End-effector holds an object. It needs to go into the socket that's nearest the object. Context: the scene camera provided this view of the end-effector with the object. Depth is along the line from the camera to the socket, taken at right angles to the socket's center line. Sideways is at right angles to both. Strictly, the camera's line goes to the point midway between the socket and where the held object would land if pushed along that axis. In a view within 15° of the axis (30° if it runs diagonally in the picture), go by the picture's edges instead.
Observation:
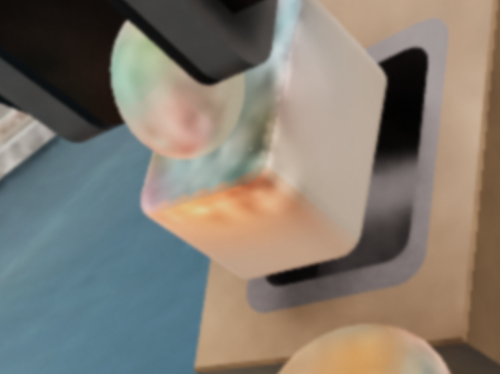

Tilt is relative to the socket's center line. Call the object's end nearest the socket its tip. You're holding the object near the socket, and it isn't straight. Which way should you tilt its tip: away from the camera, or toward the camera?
away

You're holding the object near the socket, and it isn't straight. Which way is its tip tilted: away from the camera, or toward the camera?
toward

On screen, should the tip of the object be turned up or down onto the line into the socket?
up

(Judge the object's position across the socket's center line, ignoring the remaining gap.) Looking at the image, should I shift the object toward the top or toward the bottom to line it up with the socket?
Shift it toward the top of the image.
